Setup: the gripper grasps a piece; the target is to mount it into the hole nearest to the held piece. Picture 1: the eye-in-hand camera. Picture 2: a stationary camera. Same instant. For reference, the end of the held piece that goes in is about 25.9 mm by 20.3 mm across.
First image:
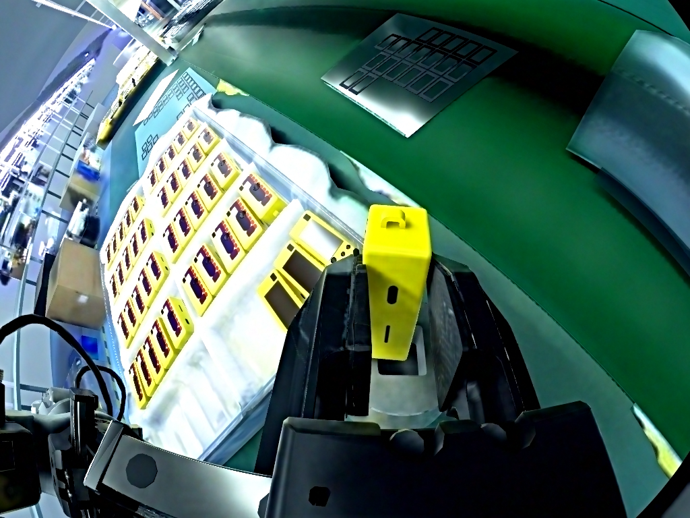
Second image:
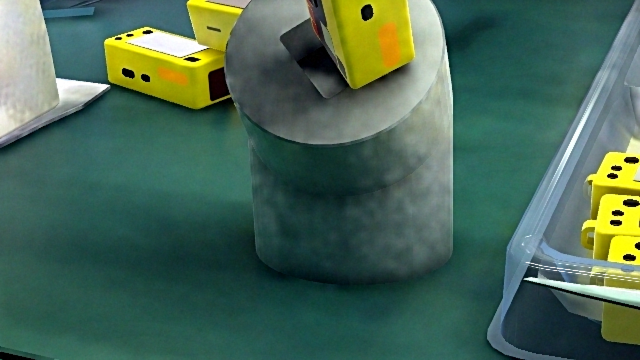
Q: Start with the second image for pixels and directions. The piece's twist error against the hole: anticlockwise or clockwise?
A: The twist error is clockwise.

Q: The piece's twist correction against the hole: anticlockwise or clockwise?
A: The twist correction is anticlockwise.

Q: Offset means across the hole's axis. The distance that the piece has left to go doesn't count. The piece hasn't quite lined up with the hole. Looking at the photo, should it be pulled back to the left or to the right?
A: It should be pulled back to the left.

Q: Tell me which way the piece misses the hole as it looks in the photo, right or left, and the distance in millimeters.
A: Right, 9 millimeters

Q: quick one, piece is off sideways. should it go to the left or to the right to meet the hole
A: to the left

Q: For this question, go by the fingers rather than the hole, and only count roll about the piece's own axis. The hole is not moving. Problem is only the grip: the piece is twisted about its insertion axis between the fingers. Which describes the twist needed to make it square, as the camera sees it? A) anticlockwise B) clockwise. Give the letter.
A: A

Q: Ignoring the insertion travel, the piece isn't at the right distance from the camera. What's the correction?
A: Move it farther from the camera.

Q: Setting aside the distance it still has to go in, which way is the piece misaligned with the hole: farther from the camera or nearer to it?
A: Nearer

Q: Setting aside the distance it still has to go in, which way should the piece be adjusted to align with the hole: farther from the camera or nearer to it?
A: Farther
